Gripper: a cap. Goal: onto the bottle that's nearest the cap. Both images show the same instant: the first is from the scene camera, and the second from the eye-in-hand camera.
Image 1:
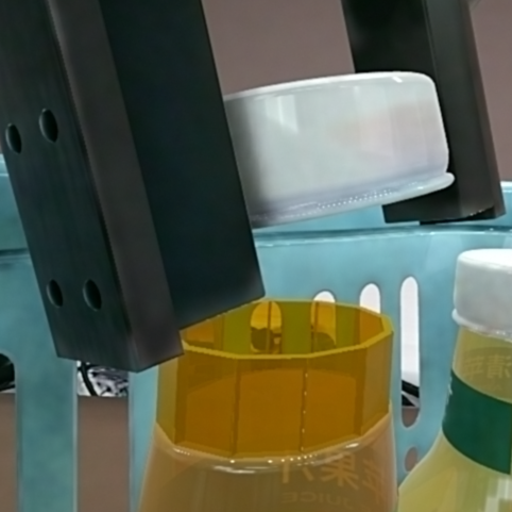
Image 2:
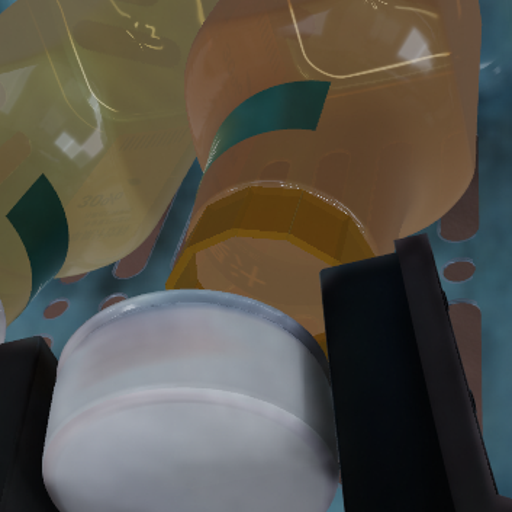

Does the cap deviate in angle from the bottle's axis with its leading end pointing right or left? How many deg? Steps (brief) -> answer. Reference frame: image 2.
Leading end at [194, 386]
10 mm back along its center line: [191, 443]
If it were straight, that would be at [173, 437]
The difference has a component of 18.8 px right
At about 7.48 px/mm, that's 18.8 / 7.48 = 2.5 mm
Its back end leans asin(2.5 / 10) = 14° that way, so its leading end points left
So: Left, 14 degrees
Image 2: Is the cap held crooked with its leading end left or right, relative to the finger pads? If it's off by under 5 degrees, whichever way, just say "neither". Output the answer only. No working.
neither
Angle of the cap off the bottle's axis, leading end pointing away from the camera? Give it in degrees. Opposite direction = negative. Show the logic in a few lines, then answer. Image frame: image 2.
Leading end at [194, 386]
10 mm back along its center line: [191, 443]
If it were straight, that would be at [173, 437]
The difference has a component of 1.7 px away from the camera
At about 4.91 px/mm, that's 1.7 / 4.91 = 0.3 mm
Its back end leans asin(0.3 / 10) = 2° that way, so its leading end points toward the camera
So: -2
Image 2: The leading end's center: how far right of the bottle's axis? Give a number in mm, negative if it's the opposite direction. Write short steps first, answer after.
Leading end at [194, 386], bottle at [264, 315]
Gap along the axis ≈ 18.4 mm
Pushed straight on, it lands at [225, 306]
Its miss has a component of 39.8 px left
Scale that way ≈ 6.3 px/mm
Offset = 39.8 / 6.3 = 6.3 mm
So: -6.3
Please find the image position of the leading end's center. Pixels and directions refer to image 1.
[333, 204]
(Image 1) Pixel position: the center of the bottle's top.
[285, 323]
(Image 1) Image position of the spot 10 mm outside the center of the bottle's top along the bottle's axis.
[289, 258]
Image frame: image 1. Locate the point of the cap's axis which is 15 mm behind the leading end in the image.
[313, 109]
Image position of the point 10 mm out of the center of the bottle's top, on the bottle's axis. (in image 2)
[250, 357]
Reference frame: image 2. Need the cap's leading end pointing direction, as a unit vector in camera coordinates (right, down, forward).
[0.03, -0.65, 0.76]
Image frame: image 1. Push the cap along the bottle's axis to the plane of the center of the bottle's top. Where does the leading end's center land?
[326, 319]
